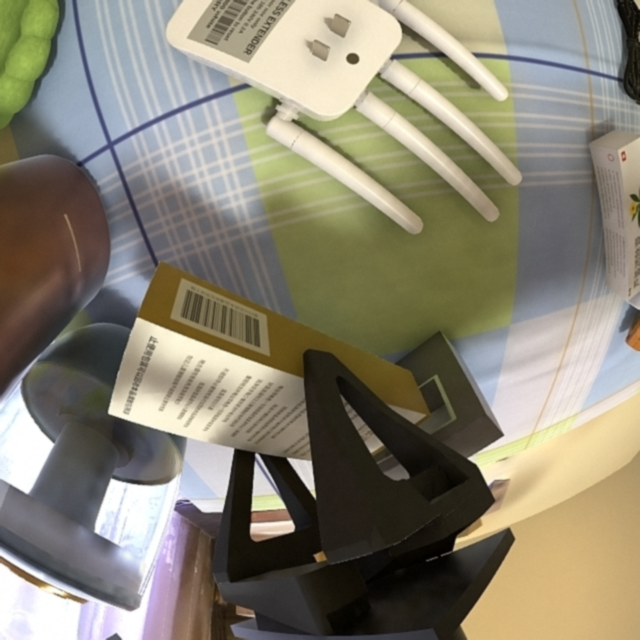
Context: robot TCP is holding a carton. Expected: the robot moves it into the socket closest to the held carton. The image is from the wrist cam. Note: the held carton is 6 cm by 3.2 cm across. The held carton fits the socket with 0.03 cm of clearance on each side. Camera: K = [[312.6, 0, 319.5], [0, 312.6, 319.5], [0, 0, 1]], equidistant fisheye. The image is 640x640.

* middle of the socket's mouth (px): x=400, y=424
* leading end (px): x=383, y=421
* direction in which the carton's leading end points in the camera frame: [0.78, 0.36, 0.51]
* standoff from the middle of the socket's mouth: 8 mm
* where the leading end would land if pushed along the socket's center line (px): x=390, y=426
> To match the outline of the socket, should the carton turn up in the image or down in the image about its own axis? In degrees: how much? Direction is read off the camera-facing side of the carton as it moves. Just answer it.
up, 1°
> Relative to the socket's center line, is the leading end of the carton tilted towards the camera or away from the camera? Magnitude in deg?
away, 5°
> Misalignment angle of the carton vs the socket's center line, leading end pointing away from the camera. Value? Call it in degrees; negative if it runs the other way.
5
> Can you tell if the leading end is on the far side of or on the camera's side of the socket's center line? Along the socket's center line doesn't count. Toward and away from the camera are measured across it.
far side
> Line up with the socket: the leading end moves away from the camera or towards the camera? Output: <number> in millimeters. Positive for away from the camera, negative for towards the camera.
-5
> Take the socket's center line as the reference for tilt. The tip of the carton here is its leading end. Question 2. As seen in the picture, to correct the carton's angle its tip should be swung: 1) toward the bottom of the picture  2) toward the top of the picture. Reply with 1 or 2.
1
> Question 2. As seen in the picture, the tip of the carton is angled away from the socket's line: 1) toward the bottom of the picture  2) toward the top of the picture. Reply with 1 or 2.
2
